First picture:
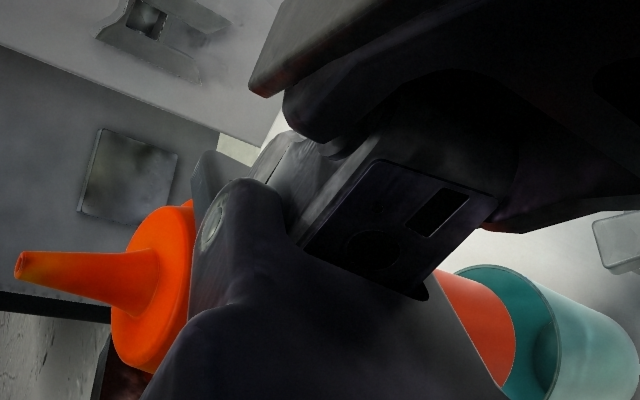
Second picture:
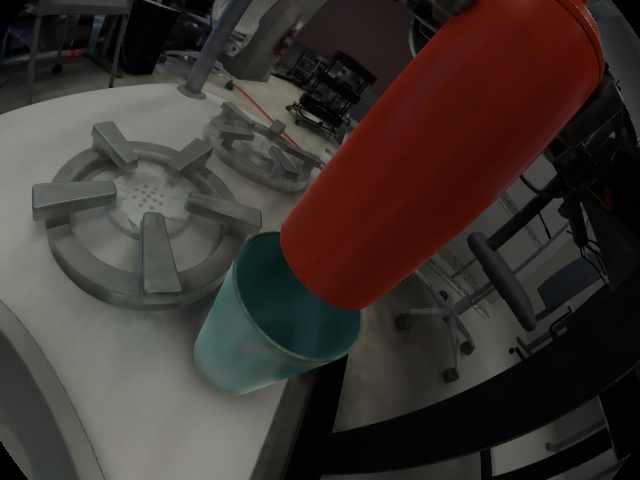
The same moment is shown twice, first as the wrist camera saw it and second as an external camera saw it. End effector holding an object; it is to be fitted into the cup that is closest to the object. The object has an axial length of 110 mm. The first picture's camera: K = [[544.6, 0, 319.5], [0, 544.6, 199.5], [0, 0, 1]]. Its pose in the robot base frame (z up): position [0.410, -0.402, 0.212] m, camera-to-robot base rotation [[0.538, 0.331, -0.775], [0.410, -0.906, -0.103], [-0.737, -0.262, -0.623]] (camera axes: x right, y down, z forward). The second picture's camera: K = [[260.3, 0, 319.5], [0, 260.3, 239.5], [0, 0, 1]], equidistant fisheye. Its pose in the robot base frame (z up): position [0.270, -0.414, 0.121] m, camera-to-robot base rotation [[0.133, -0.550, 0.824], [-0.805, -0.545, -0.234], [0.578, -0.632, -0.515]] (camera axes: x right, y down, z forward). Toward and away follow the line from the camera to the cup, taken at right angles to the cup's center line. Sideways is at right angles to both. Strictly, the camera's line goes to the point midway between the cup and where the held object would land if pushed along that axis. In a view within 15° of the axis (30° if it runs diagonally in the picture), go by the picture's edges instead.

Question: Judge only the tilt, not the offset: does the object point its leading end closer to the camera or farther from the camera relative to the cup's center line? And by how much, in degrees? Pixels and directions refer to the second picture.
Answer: Farther, 1°
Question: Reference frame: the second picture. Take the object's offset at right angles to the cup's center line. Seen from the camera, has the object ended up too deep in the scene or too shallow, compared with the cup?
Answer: Too deep
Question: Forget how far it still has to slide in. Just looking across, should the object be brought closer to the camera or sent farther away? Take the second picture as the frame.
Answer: closer
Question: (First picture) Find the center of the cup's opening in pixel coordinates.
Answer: [480, 344]
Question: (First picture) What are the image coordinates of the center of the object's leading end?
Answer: [459, 341]
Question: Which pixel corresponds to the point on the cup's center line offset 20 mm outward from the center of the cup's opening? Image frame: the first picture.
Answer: [438, 337]
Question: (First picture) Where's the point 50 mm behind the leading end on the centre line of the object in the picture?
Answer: [324, 316]
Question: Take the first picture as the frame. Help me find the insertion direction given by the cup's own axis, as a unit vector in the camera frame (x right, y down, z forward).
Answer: [0.74, 0.26, 0.62]
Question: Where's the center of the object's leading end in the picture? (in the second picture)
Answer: [331, 258]
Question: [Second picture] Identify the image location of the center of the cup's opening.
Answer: [305, 289]
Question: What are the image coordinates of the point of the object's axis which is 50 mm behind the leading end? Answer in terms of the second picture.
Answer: [463, 121]
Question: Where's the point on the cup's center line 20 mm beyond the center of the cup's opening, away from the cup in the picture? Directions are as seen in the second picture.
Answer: [346, 249]
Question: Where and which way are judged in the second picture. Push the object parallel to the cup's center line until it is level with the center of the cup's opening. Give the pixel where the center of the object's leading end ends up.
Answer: [305, 284]
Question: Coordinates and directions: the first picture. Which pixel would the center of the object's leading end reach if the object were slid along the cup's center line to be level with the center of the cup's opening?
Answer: [486, 346]
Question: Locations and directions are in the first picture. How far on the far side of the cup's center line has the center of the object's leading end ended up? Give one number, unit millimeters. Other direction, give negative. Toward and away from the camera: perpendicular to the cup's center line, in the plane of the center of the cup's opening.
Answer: -2.0
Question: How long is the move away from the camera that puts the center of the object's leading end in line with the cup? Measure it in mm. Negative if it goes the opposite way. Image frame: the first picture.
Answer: 2.0
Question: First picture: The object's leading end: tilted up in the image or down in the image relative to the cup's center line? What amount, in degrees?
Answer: Down, 1°
